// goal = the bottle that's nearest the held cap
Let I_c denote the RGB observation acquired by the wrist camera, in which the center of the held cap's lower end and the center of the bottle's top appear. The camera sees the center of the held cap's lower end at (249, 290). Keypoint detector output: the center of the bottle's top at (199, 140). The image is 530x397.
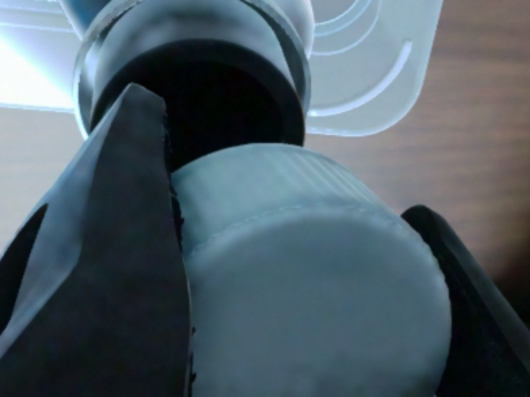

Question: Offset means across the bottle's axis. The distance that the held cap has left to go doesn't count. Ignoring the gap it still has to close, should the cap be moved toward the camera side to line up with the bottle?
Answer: Yes
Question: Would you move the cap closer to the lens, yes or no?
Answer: Yes
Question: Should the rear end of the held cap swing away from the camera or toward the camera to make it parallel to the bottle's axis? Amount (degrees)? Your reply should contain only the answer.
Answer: Away, 6°
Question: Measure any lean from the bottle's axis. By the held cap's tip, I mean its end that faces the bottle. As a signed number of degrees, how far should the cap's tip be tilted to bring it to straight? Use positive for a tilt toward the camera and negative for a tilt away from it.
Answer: +6°
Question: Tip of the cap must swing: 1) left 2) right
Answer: 2
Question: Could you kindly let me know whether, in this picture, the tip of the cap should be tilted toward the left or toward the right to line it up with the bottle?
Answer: The tip should be tilted toward the right.
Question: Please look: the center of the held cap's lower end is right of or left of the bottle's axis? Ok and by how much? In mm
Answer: Right, 2.9 mm
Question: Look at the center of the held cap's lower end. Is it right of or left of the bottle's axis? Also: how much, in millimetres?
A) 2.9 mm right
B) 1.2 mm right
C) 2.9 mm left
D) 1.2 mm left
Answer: A
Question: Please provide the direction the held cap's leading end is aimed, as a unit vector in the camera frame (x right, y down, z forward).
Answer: [-0.34, -0.25, 0.91]
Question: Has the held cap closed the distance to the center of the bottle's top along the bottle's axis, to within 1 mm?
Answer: No
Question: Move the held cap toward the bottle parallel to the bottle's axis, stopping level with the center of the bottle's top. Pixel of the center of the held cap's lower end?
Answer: (231, 185)
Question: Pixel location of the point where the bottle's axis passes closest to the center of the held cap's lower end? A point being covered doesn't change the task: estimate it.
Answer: (211, 240)
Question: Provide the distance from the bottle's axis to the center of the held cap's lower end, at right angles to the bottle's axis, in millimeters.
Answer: 7.1 mm
